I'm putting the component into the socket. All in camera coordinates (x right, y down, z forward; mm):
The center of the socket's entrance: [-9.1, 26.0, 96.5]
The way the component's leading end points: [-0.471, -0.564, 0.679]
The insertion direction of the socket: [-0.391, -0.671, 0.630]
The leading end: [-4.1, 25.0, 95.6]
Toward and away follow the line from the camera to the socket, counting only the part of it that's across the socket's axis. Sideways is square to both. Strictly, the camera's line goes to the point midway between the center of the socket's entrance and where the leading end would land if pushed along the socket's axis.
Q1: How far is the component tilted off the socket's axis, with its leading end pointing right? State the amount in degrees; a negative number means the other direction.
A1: -6.1
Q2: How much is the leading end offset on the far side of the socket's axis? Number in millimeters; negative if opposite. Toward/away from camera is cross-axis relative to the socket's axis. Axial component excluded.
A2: -0.7
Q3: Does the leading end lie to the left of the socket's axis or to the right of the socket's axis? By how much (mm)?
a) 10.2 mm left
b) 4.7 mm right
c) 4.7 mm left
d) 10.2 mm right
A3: b
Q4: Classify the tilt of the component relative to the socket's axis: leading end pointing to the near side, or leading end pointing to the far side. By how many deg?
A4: far side, 5.5°
